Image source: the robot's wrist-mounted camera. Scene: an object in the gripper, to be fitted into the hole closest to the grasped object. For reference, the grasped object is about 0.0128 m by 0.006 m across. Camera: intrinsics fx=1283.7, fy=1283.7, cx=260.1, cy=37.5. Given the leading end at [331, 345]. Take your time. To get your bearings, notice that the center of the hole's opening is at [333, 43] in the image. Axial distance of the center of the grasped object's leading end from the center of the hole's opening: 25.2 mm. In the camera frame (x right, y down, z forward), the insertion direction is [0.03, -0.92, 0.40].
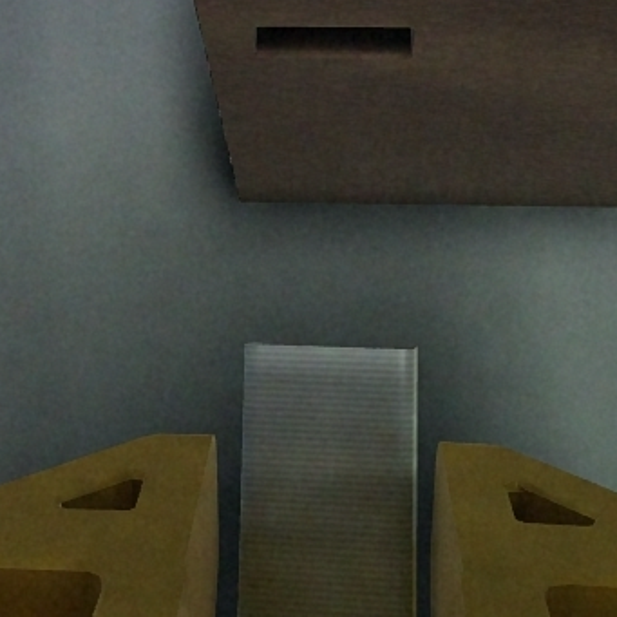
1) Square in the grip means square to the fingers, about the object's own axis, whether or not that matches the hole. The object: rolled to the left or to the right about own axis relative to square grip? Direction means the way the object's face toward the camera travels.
left
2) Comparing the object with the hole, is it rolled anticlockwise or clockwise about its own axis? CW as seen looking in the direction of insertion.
anticlockwise
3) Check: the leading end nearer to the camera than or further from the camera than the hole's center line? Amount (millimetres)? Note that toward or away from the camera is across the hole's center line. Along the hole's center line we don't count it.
further, 0.5 mm
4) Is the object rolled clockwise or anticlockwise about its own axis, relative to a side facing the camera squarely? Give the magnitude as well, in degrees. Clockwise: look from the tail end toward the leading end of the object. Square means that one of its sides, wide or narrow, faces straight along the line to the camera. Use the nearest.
anticlockwise, 7°
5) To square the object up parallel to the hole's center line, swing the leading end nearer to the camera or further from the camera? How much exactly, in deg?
further, 12°
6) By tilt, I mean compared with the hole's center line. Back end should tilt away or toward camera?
toward
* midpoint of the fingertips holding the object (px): [326, 482]
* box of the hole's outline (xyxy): [251, 26, 416, 59]
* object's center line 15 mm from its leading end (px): [328, 551]
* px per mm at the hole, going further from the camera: 4.7
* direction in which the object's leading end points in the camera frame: [0.03, -0.98, 0.20]
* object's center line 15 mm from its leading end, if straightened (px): [330, 554]
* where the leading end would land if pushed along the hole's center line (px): [333, 45]
